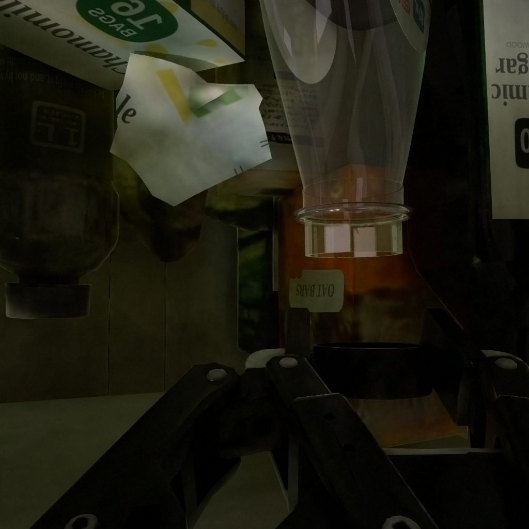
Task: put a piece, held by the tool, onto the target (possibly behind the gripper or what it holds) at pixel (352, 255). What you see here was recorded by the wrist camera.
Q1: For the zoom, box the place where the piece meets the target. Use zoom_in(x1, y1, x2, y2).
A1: zoom_in(240, 230, 450, 440)
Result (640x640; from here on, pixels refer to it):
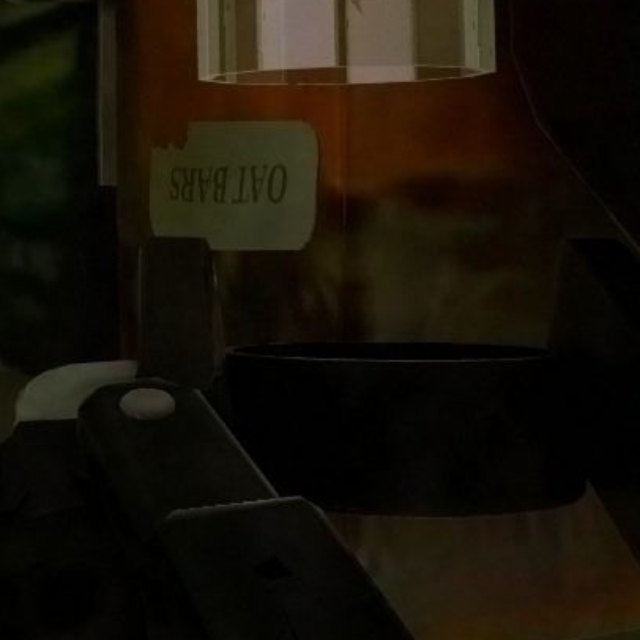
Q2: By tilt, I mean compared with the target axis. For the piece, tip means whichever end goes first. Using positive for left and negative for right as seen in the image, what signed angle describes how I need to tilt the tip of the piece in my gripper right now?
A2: -2°
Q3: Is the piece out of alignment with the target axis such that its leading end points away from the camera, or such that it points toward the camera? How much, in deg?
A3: Away, 3 degrees
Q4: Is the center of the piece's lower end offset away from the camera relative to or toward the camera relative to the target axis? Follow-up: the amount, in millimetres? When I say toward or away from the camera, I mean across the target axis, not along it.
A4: Unclear from this view: somewhere between 13.0 mm toward and 2.0 mm toward. A closer look or another angle would help.
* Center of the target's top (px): [343, 77]
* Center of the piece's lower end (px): [390, 347]
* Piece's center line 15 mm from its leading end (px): [395, 486]
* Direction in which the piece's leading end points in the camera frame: [-0.02, -0.99, 0.11]
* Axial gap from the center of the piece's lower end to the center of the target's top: 30.2 mm
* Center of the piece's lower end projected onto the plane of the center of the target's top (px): [387, 74]
